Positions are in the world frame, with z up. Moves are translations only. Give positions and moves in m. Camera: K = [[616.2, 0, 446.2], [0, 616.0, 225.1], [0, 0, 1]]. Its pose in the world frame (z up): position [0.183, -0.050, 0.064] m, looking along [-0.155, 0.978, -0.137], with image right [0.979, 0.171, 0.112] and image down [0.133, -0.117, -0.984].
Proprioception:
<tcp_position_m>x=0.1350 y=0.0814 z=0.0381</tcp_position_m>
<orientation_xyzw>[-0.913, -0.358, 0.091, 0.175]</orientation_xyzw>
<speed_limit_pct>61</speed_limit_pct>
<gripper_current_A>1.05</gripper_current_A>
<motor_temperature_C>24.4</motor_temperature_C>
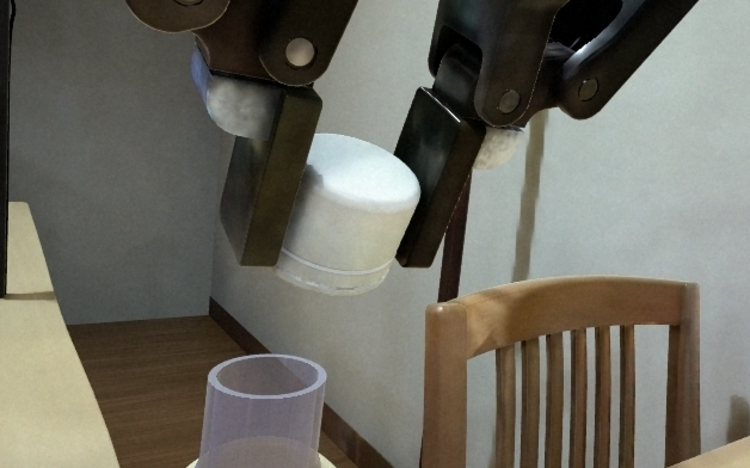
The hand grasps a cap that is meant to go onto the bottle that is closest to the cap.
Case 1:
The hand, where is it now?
x=0.1350 y=0.0814 z=0.0381

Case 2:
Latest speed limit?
61%

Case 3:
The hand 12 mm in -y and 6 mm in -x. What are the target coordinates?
x=0.1290 y=0.0694 z=0.0381

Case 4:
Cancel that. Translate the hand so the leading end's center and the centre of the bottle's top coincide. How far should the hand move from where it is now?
x=-0.0058 y=-0.0106 z=-0.0264
